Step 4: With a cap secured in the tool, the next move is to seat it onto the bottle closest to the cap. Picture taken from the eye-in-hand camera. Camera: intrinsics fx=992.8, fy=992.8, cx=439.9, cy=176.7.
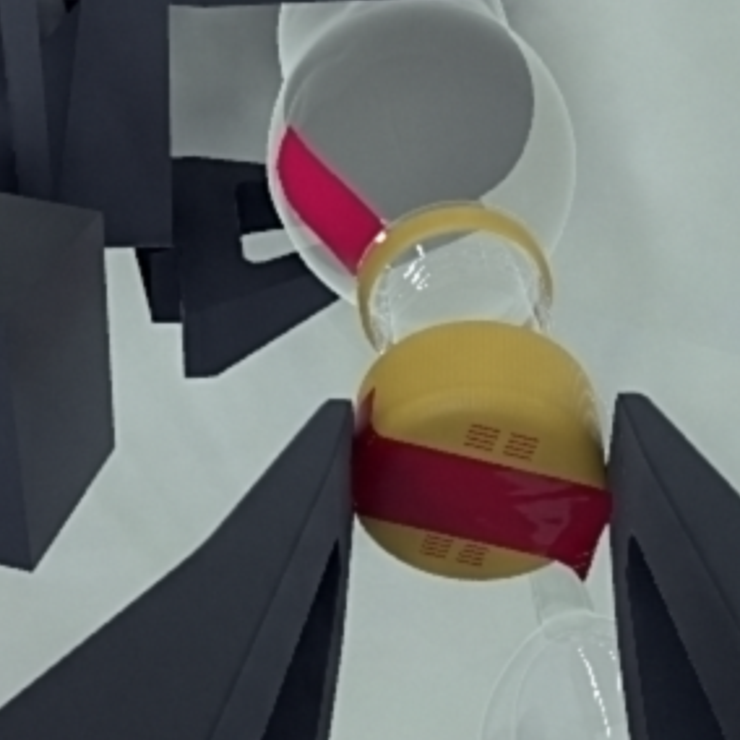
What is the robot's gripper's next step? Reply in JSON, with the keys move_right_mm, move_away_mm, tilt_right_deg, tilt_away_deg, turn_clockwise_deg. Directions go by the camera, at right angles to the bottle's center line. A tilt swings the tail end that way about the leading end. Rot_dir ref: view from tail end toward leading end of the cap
{"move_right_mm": 1.0, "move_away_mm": 9.0, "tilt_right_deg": 8, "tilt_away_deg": 2, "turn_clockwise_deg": 0}
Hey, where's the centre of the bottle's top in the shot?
[469, 351]
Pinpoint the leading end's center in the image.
[476, 418]
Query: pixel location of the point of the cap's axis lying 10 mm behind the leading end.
[476, 478]
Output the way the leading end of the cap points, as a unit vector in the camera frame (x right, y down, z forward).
[0.02, -0.48, 0.88]
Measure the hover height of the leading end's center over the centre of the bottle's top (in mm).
23.4
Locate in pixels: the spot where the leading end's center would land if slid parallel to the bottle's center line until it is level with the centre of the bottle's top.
[451, 305]
